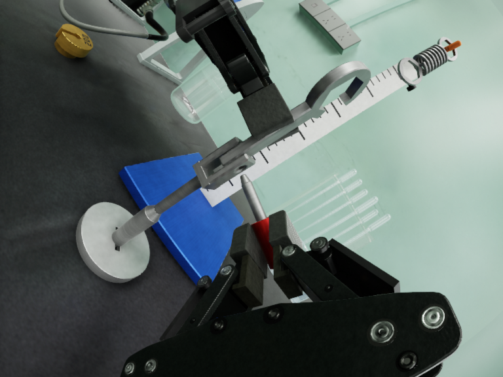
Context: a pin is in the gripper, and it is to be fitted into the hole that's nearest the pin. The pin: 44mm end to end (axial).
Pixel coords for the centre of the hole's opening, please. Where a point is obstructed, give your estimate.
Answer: [240, 169]
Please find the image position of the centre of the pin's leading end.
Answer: [242, 175]
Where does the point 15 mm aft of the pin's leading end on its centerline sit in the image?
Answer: [255, 205]
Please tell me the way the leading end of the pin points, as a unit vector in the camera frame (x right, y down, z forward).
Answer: [-0.39, -0.91, 0.12]
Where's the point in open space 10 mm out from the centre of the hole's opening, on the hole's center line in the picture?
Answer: [250, 187]
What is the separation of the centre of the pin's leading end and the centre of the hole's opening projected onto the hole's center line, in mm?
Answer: 3.8
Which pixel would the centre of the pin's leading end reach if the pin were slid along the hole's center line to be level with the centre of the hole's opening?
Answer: [239, 167]
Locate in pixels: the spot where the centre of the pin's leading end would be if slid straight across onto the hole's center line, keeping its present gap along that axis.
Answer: [244, 176]
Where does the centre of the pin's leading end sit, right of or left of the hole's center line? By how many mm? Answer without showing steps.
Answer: 0.3 mm left
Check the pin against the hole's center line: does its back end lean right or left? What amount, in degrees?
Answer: 4 degrees left
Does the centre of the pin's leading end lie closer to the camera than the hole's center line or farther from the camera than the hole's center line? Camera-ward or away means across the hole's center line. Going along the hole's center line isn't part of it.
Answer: Closer
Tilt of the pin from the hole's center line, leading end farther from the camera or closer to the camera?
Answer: Closer
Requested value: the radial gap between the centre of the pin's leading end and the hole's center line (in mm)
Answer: 2.5
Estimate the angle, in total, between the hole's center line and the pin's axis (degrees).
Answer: 7
